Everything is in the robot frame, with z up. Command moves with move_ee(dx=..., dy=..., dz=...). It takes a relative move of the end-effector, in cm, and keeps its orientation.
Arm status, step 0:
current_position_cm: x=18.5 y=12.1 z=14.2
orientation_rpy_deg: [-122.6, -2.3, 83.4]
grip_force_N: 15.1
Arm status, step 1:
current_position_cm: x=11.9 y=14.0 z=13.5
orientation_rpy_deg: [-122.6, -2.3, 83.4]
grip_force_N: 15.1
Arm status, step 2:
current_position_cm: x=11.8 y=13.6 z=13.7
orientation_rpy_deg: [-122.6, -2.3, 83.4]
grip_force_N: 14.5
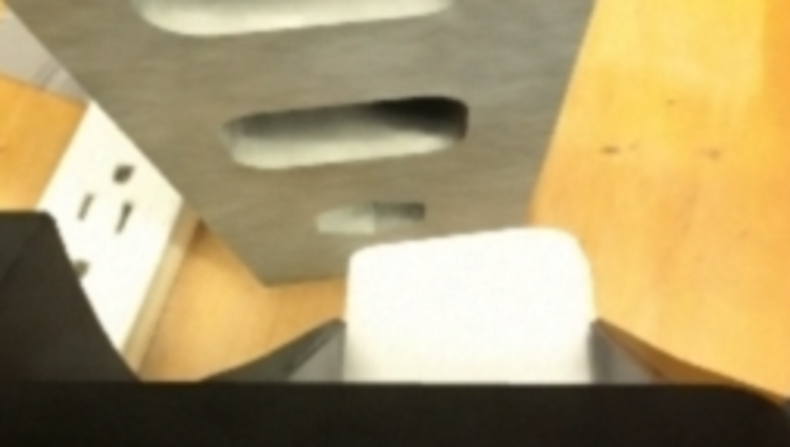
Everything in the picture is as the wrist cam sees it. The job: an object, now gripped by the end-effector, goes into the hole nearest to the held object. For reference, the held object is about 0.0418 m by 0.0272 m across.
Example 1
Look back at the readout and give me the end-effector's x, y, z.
x=11.8 y=13.6 z=13.7
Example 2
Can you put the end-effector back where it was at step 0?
move_ee(dx=6.7, dy=-1.5, dz=0.5)
